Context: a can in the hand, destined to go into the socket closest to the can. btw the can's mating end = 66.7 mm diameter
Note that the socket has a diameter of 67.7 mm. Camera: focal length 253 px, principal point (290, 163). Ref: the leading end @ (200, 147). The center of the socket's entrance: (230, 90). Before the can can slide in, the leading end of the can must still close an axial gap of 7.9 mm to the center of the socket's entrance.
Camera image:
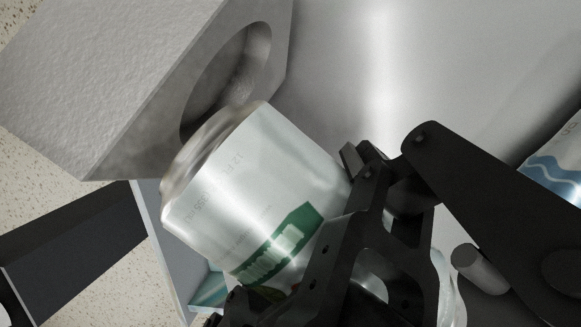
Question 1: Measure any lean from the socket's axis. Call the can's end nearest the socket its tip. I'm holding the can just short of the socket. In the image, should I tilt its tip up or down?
Down
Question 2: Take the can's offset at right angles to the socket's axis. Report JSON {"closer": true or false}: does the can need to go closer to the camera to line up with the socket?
{"closer": false}
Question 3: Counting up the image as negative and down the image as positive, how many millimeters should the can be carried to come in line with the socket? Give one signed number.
-29 mm
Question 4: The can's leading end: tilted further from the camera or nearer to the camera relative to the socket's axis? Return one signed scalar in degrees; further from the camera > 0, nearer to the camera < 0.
-4
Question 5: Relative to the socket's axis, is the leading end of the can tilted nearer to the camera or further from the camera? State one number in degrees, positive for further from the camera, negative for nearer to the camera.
-4
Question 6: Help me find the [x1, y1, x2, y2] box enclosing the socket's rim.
[179, 21, 271, 148]
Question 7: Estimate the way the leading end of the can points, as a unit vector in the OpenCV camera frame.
[-0.77, -0.63, -0.09]
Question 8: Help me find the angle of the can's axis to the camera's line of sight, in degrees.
78
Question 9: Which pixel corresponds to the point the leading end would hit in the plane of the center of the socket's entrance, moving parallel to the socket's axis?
(185, 136)
